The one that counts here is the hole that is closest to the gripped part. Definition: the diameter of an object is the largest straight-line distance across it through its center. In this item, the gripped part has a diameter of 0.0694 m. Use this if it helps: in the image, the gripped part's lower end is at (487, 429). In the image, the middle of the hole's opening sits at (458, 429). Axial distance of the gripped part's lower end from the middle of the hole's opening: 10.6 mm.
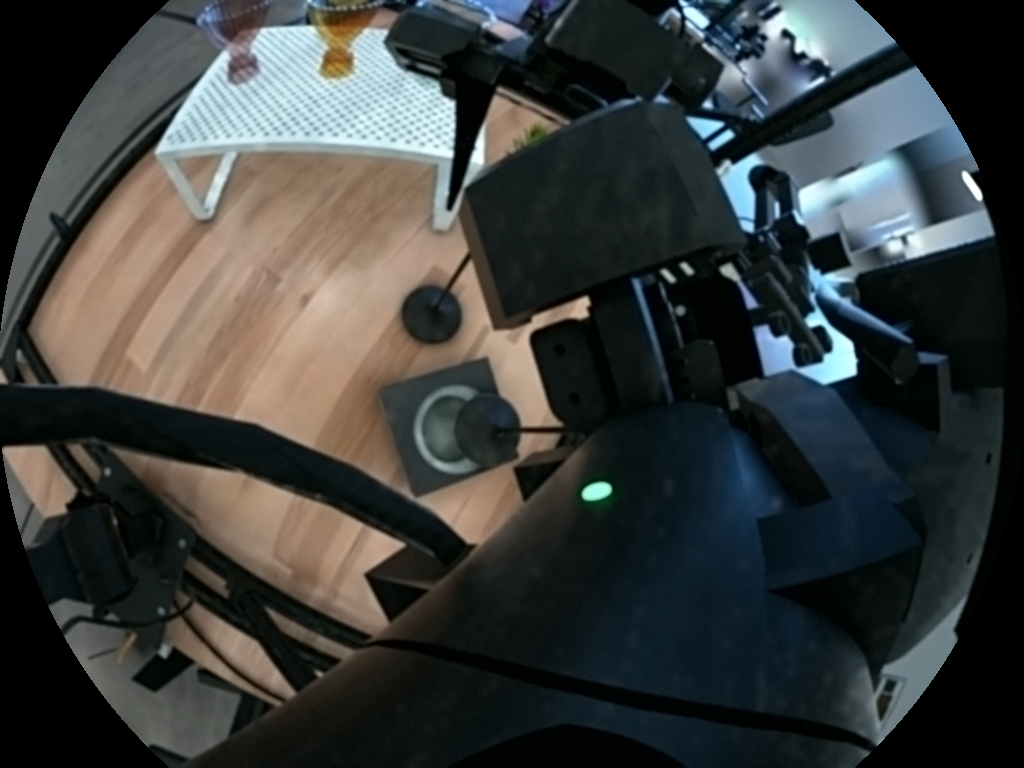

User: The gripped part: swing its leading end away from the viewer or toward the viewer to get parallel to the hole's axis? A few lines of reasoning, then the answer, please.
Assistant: If it were straight, the gripped part would be seen about 19° from end-on
It's seen about 22° from end-on
Its back end leans 22 - 19 = 3° away from the viewer, so its leading end points toward the viewer
=> Away

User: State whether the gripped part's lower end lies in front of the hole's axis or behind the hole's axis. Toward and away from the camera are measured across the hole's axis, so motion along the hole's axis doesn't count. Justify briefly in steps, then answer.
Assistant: Leading end at (487, 429), hole at (458, 429)
Gap along the axis ≈ 10.6 mm
Pushed straight in, it lands at (484, 429)
Its miss has a component of 26.3 px away from the viewer
Scale that way ≈ 0.99 px/mm
Offset = 26.3 / 0.99 = 26.6 mm
=> Behind
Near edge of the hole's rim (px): (421, 427)
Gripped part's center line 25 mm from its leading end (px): (498, 430)
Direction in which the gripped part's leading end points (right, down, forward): [-0.44, 0.11, 0.89]
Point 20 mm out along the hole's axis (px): (463, 429)
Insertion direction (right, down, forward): [-0.39, 0.11, 0.91]
